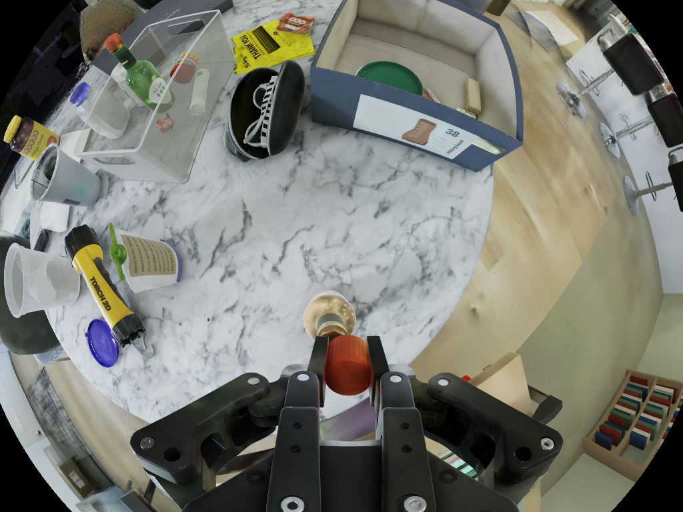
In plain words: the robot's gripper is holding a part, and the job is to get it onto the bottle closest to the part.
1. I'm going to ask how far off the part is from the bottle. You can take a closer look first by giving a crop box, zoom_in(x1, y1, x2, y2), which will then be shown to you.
zoom_in(300, 310, 410, 420)
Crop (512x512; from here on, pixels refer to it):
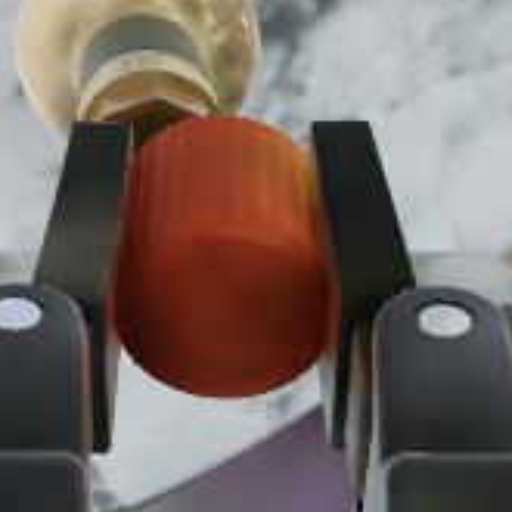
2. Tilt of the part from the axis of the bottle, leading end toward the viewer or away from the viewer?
toward
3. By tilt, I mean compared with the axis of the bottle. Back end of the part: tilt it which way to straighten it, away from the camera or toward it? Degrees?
Toward the camera, 13°
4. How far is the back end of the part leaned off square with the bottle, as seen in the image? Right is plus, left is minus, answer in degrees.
-9°
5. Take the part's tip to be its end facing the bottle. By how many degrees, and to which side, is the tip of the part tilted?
9° to the right
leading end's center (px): (223, 201)
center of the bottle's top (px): (156, 169)
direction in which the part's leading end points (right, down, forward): [0.03, -0.17, 0.98]
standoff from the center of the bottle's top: 16.2 mm
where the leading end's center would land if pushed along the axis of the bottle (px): (211, 163)
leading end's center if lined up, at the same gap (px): (162, 207)
